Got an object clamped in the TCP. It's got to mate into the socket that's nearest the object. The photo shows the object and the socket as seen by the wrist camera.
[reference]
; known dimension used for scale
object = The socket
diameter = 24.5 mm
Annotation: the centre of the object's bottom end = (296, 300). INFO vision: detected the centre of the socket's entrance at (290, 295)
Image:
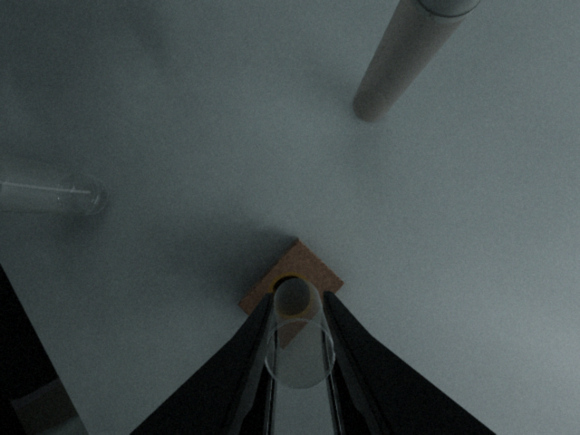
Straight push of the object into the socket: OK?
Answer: No. Tilt the object's back end 4° to the near side, pivoting on its leading end. Move the object 3.4 mm left and 4.8 mm to the far side. Then guide it straight in.
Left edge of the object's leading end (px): (273, 301)
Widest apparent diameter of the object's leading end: 46 px
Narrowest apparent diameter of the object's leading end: 45 px
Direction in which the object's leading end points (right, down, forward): [0.02, -0.02, 1.00]
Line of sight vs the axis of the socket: 18°
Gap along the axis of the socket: 22.9 mm
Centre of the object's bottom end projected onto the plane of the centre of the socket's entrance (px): (296, 287)
